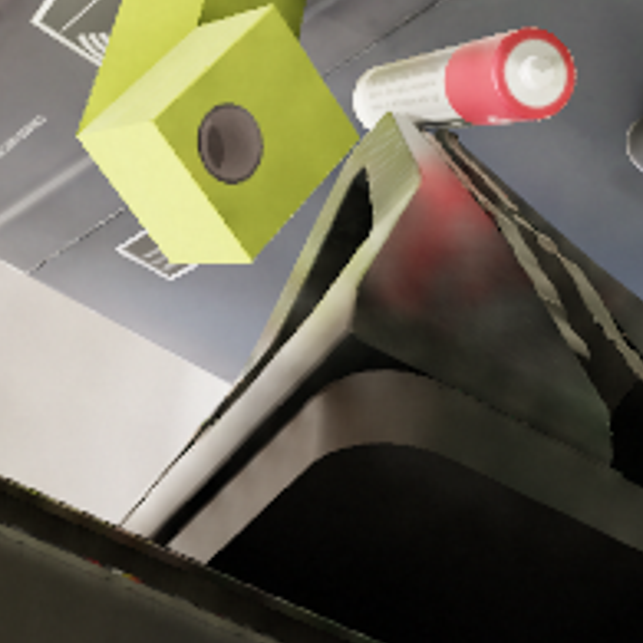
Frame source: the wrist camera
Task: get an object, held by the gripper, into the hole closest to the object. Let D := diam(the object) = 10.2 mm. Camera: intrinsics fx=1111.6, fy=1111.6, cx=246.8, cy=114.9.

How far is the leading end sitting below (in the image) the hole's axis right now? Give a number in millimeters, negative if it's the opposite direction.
-2.7

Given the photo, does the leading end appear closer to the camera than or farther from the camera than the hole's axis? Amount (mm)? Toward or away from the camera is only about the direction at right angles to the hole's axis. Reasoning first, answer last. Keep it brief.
Leading end at (385, 100), hole at (230, 143)
Gap along the axis ≈ 27.5 mm
Pushed straight in, it lands at (270, 120)
Its miss has a component of 43.2 px farther from the camera
Scale that way ≈ 4.84 px/mm
Offset = 43.2 / 4.84 = 8.9 mm
Answer: 8.9 mm farther

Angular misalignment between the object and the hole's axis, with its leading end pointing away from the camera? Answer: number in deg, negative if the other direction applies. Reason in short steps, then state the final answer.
If it were straight, the object would be seen about 44° from end-on
It's seen about 23° from end-on
Its back end leans 44 - 23 = 21° closer to the camera, so its leading end points farther from the camera
Answer: 21

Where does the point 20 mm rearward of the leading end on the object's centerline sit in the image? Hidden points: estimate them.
(444, 90)

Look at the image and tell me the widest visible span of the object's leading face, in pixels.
69

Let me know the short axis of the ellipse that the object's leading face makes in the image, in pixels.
64

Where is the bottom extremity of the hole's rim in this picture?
(236, 179)

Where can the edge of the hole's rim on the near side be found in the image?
(201, 148)

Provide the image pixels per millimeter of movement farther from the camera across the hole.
5.0

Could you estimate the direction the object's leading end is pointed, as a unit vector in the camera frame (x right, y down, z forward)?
[-0.26, 0.06, 0.96]

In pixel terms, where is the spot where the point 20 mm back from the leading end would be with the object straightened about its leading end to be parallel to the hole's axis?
(489, 83)

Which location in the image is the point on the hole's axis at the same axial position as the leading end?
(343, 126)
